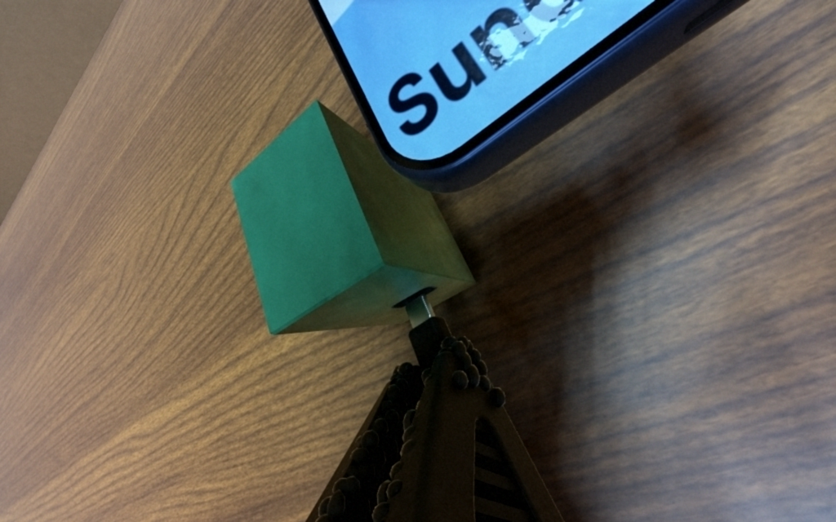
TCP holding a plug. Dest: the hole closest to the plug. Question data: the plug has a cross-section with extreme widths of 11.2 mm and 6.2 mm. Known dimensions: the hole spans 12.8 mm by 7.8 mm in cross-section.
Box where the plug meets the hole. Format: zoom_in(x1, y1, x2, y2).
zoom_in(370, 270, 480, 380)
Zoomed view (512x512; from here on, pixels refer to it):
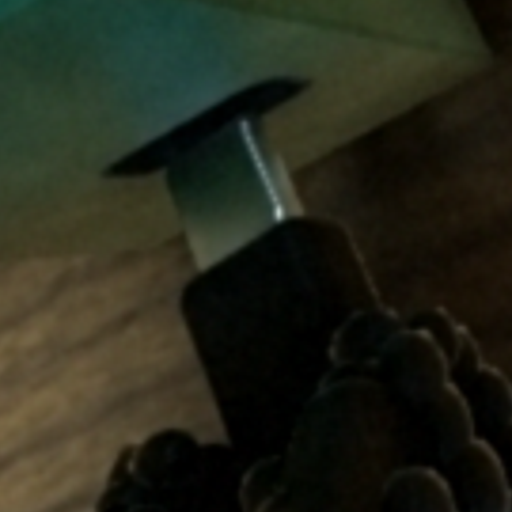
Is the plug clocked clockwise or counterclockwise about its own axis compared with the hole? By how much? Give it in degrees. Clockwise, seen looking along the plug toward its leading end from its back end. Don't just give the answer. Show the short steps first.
Across its leading end, its midline runs from (165, 169) to (253, 106)
Matched to the hole, that would run from (158, 169) to (260, 107)
So it's rolled about 11° counterclockwise
Answer: Counterclockwise, 11°
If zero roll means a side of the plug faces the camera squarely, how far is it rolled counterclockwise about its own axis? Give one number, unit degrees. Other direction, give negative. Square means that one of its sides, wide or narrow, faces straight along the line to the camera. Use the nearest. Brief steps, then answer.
Across its leading end, its midline runs from (165, 169) to (253, 106)
Square to the camera, that would run from (148, 163) to (268, 113)
So it's rolled about 36° counterclockwise
Answer: 36
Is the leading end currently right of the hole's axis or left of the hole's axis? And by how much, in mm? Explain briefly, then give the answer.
Leading end at (208, 138), hole at (207, 128)
Gap along the axis ≈ 0.6 mm
Pushed straight in, it lands at (205, 130)
Its miss has a component of 2.5 px left
Scale that way ≈ 15.9 px/mm
Offset = 2.5 / 15.9 = 0.2 mm
Answer: Left, 0.2 mm
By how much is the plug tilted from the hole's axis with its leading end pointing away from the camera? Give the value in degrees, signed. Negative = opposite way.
6
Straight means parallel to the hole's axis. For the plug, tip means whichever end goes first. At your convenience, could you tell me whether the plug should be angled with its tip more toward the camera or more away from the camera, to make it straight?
Toward
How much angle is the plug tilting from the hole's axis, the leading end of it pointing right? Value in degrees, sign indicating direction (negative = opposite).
1
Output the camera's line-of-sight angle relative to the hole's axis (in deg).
77°
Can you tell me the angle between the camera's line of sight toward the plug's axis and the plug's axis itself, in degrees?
71°
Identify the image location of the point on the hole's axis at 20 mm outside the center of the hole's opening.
(338, 435)
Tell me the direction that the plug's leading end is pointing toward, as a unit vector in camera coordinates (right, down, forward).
[-0.37, -0.83, 0.42]
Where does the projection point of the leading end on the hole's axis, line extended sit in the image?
(210, 136)
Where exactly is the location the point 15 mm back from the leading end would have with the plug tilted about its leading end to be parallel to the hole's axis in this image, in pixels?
(305, 365)
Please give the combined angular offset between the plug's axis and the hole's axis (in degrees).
6°
